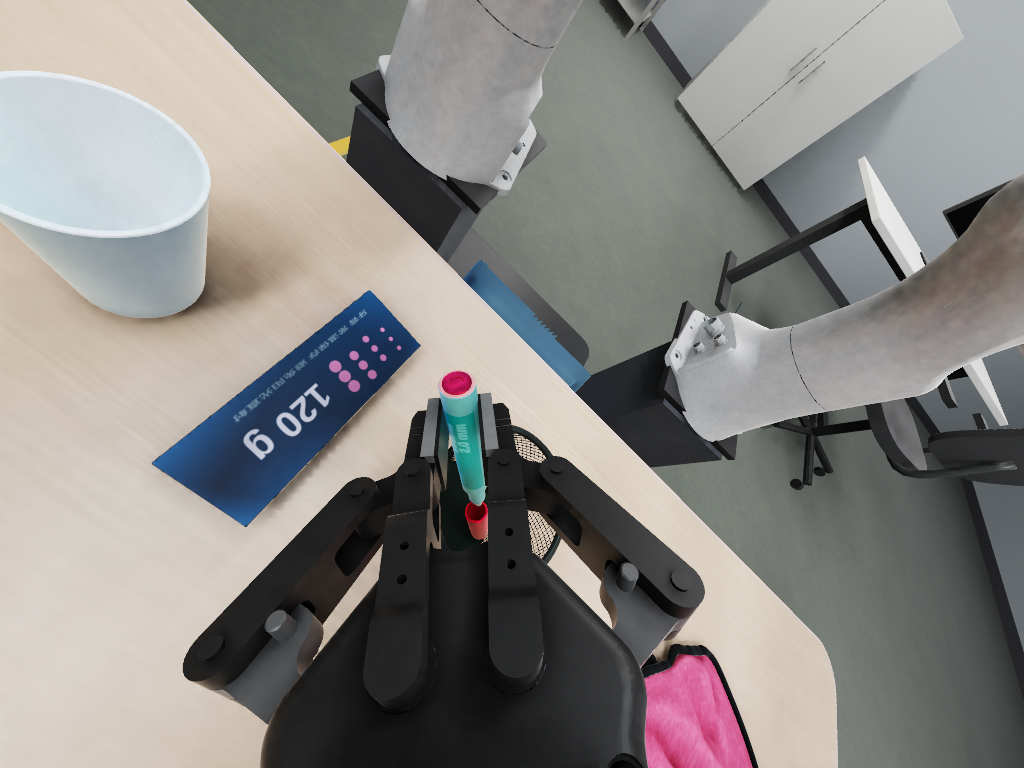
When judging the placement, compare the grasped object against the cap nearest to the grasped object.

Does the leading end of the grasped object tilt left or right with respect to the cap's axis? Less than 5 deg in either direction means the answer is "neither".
neither

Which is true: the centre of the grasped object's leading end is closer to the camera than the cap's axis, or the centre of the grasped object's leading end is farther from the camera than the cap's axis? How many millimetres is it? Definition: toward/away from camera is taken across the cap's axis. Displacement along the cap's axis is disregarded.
farther, 2 mm
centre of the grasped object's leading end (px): [478, 504]
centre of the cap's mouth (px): [476, 510]
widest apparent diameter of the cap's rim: 20 px
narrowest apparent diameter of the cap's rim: 18 px
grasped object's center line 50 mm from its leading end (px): [473, 472]
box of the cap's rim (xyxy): [466, 501, 485, 520]
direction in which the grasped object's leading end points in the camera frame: [0.00, 0.64, 0.77]
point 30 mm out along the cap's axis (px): [473, 494]
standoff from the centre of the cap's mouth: 7 mm
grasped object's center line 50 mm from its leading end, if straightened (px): [473, 472]
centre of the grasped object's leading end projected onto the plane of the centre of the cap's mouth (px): [479, 507]
